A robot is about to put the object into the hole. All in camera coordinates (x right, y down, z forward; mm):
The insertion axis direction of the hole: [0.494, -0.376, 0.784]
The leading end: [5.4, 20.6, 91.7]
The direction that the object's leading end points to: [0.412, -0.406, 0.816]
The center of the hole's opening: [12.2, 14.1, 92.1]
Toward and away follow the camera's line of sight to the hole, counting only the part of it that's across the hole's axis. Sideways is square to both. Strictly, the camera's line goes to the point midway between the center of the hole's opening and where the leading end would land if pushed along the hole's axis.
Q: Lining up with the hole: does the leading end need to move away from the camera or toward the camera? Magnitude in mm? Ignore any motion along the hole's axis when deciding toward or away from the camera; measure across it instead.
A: 7.1 mm toward

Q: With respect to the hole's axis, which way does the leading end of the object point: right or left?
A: left

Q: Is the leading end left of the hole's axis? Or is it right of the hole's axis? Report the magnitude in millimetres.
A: 1.1 mm left
